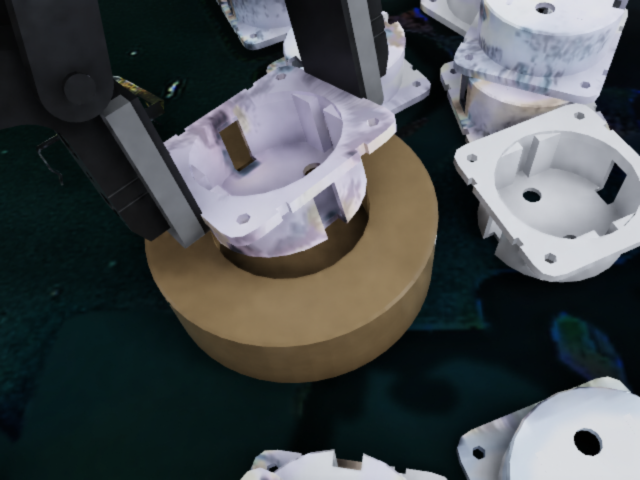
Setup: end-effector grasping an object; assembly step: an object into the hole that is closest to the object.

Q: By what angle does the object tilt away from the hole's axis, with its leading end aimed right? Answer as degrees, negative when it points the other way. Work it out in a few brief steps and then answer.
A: Leading end at [286, 196]
10 mm back along its center line: [275, 166]
If it were straight, that would be at [280, 170]
The difference has a component of 4.9 px left
At about 4.15 px/mm, that's 4.9 / 4.15 = 1.2 mm
Its top leans asin(1.2 / 10) = 7° that way, so its leading end points right
=> 7
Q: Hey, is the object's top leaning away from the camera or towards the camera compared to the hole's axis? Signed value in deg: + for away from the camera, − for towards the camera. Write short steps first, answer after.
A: Leading end at [286, 196]
10 mm back along its center line: [275, 166]
If it were straight, that would be at [280, 170]
The difference has a component of 5.2 px away from the camera
At about 3.11 px/mm, that's 5.2 / 3.11 = 1.7 mm
Its top leans asin(1.7 / 10) = 10° that way, so its leading end points towards the camera
=> 10
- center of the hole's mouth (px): [289, 209]
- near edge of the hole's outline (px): [304, 276]
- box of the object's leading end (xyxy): [209, 142, 367, 258]
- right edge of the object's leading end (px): [364, 171]
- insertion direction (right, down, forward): [0.09, 0.56, 0.83]
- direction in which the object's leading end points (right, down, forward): [0.24, 0.65, 0.72]
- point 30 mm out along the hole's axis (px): [270, 127]
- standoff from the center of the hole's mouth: 5.8 mm
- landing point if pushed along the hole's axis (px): [289, 209]
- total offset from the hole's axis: 0.3 mm
